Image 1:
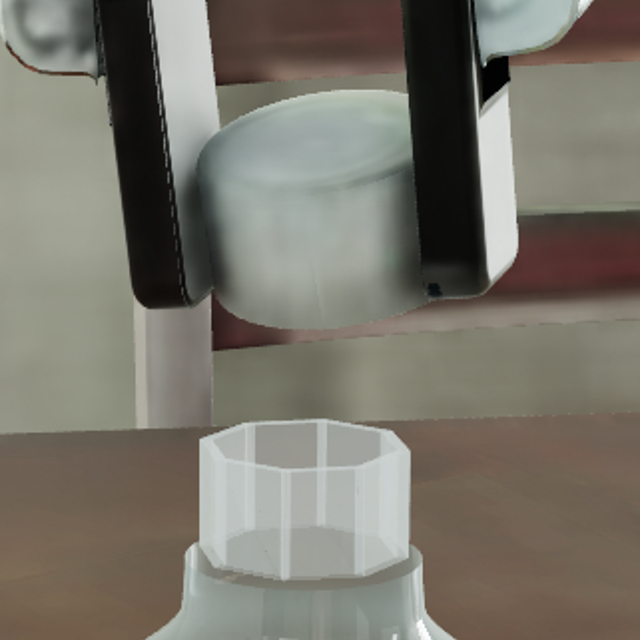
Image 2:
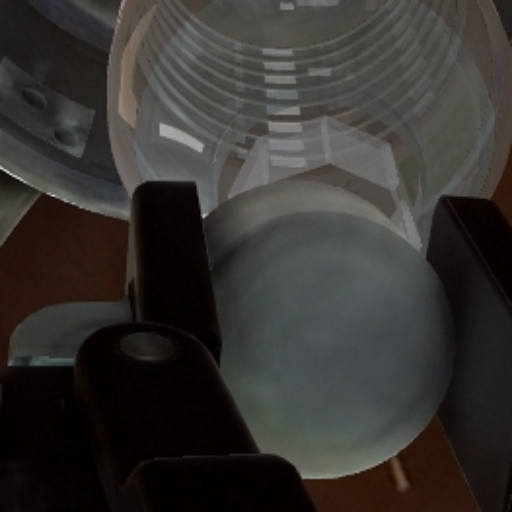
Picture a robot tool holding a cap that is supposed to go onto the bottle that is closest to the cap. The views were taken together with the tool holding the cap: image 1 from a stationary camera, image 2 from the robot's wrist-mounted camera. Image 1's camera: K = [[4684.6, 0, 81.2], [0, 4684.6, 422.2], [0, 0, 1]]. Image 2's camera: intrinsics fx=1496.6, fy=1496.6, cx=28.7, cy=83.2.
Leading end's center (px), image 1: [344, 271]
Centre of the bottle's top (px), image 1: [304, 445]
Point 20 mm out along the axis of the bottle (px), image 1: [305, 276]
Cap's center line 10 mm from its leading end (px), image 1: [331, 192]
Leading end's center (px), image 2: [293, 306]
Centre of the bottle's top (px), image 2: [324, 241]
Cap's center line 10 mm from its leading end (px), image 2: [308, 331]
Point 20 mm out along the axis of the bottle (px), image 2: [333, 318]
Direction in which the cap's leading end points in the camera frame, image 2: [0.01, -0.12, 0.99]
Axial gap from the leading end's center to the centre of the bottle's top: 2.12 cm
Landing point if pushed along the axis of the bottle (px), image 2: [287, 226]
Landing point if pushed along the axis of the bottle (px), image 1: [342, 451]
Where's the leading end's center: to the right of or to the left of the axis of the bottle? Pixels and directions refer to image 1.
Right
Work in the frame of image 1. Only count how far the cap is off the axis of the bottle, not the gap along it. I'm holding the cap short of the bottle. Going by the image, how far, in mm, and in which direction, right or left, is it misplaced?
4.4 mm, right
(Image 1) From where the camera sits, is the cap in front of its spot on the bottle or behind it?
in front
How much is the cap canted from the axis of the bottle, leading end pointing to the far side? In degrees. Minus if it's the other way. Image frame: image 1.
12.3
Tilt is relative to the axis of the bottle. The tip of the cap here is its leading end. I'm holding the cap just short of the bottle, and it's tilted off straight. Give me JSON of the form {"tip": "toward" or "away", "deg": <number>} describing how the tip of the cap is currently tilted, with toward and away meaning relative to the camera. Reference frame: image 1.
{"tip": "away", "deg": 12.3}
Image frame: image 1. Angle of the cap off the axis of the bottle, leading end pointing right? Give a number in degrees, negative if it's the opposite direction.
8.9
